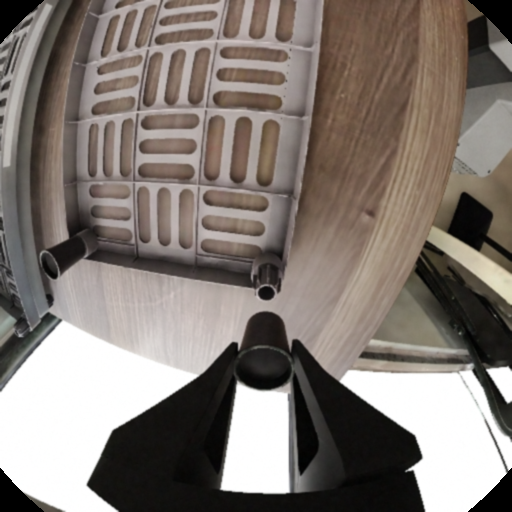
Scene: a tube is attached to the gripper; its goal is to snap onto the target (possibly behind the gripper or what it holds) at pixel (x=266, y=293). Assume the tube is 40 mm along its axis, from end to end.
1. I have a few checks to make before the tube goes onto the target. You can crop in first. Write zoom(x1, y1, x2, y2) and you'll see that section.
zoom(180, 210, 370, 400)
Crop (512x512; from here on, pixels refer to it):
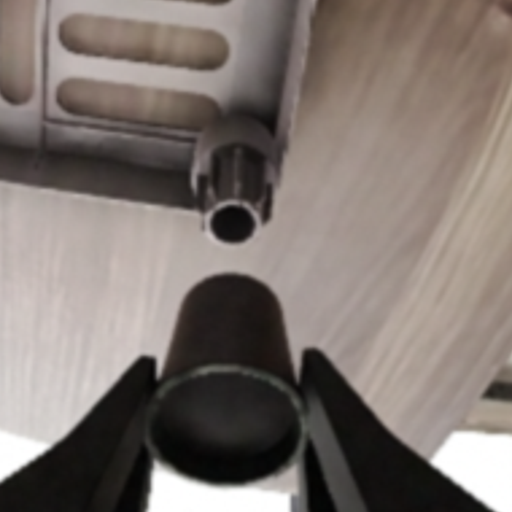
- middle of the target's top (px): [232, 224]
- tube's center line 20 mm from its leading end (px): [228, 366]
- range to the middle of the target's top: 15.2 cm
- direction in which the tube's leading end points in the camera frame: [0.06, -0.20, 0.98]
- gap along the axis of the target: 24.9 mm
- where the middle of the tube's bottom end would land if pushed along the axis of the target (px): [233, 250]
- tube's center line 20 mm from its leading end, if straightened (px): [228, 383]
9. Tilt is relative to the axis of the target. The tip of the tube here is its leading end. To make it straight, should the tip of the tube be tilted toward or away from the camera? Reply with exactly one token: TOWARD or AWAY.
TOWARD
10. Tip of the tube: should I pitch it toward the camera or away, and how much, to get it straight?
Toward, 13°
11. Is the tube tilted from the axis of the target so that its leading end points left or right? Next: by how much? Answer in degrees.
0°
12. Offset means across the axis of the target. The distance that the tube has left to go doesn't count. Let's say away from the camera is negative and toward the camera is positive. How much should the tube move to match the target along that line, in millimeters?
+7.9 mm
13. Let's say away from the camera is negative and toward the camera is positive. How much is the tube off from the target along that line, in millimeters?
-7.9 mm
